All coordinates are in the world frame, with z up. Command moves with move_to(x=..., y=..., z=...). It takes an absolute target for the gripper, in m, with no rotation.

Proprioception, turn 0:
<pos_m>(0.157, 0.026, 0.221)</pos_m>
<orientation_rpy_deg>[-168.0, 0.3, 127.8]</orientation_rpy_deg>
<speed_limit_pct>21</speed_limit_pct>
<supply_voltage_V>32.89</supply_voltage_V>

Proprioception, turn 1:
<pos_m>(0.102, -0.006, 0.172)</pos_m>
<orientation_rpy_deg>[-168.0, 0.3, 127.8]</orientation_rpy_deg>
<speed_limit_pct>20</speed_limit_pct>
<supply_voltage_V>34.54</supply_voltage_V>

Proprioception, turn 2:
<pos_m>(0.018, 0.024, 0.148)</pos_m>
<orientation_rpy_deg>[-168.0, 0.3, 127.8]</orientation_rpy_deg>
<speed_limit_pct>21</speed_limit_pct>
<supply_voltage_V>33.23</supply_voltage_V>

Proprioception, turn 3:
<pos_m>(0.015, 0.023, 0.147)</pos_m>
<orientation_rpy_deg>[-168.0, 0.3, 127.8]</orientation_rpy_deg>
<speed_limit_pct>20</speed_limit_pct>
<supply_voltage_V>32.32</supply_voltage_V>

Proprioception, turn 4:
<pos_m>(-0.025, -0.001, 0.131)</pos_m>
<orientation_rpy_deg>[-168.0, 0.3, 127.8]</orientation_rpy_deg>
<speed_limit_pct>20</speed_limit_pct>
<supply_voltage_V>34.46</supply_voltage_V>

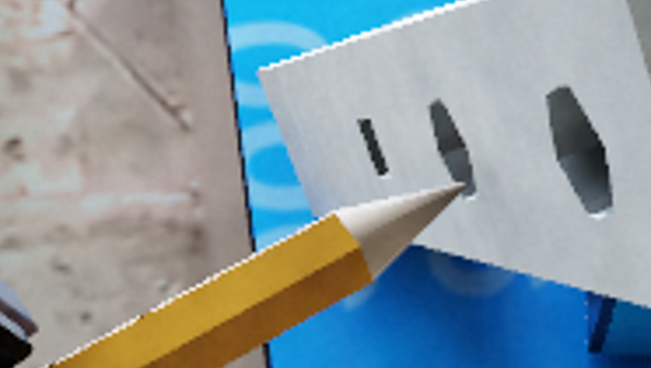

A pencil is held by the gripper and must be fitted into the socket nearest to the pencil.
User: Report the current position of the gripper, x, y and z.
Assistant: (-0.025, -0.001, 0.131)

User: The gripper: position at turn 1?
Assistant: (0.102, -0.006, 0.172)
